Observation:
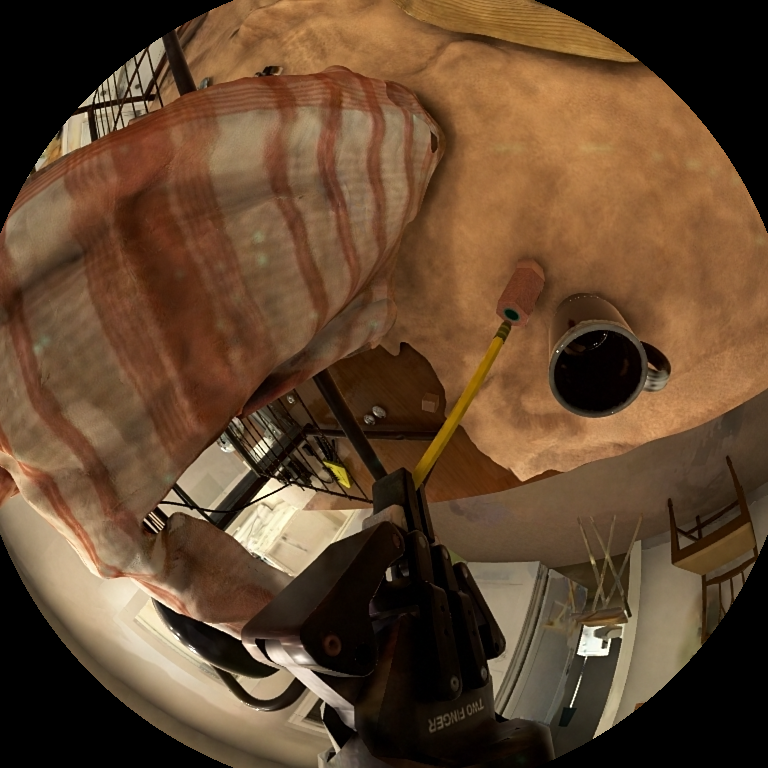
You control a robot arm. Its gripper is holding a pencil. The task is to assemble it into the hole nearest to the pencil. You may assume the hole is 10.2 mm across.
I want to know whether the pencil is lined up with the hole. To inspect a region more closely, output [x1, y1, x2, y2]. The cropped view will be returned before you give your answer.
[450, 270, 550, 370]
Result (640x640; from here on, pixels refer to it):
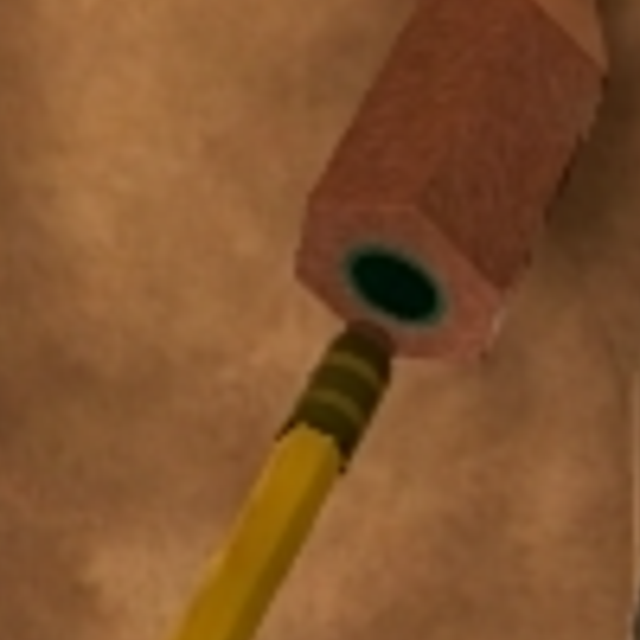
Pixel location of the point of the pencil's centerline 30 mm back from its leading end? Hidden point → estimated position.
(266, 537)
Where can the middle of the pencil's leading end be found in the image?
(371, 338)
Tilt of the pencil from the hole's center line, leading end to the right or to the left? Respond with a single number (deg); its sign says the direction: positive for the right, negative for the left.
-1
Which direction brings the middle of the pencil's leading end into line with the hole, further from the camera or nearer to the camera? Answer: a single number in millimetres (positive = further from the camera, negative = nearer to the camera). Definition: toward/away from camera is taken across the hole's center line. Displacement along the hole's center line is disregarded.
3.2
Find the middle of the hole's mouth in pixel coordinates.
(394, 286)
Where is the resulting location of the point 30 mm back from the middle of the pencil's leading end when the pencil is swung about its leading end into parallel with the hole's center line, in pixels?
(252, 556)
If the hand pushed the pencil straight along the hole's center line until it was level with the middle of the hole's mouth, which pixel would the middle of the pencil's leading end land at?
(405, 273)
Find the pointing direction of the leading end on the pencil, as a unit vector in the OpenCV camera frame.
[0.57, -0.76, 0.32]
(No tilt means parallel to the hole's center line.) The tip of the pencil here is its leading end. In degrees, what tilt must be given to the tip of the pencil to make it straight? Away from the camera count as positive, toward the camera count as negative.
-9°
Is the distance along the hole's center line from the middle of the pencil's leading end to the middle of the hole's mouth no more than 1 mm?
No
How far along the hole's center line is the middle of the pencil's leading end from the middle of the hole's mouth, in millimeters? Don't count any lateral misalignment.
9.8 mm
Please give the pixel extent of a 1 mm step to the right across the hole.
9.0
